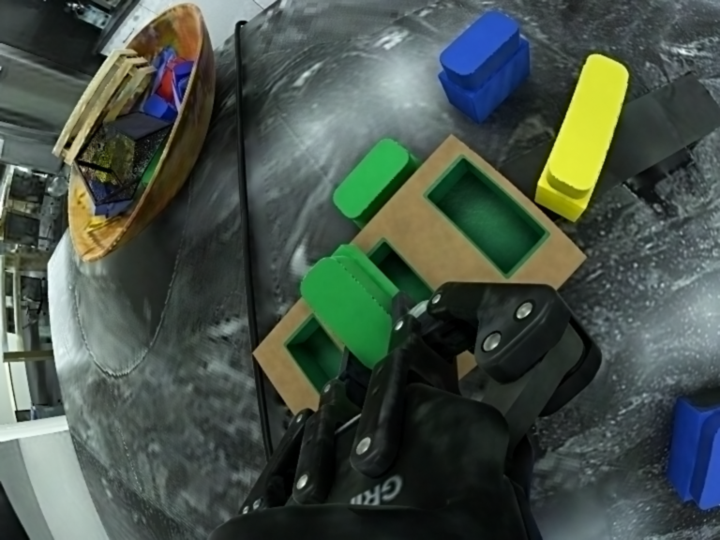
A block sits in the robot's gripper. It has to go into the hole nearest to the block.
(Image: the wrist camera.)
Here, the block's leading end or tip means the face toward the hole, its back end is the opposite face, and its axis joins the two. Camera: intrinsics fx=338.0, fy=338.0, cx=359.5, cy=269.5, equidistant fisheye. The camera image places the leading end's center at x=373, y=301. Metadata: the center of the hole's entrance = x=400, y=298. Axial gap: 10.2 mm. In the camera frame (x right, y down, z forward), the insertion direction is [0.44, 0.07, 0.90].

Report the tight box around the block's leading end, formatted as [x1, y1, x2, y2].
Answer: [319, 243, 432, 359]
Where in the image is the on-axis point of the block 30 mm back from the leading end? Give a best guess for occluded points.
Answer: x=355, y=312
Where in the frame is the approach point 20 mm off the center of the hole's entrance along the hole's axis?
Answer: x=388, y=299
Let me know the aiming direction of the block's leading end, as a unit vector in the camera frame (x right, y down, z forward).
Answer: [0.33, -0.08, 0.94]
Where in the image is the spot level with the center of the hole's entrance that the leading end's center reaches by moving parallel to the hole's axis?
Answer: x=380, y=301
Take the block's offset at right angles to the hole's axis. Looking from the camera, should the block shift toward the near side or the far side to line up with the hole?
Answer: Near side
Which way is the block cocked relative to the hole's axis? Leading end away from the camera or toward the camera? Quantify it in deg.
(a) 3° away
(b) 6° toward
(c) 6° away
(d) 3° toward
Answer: c
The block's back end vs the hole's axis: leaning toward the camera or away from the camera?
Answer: Toward
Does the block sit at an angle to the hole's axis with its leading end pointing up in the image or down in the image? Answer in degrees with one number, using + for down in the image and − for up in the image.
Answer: -9
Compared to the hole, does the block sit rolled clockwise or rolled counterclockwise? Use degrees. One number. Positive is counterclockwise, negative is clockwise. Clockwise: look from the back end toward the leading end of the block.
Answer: 0
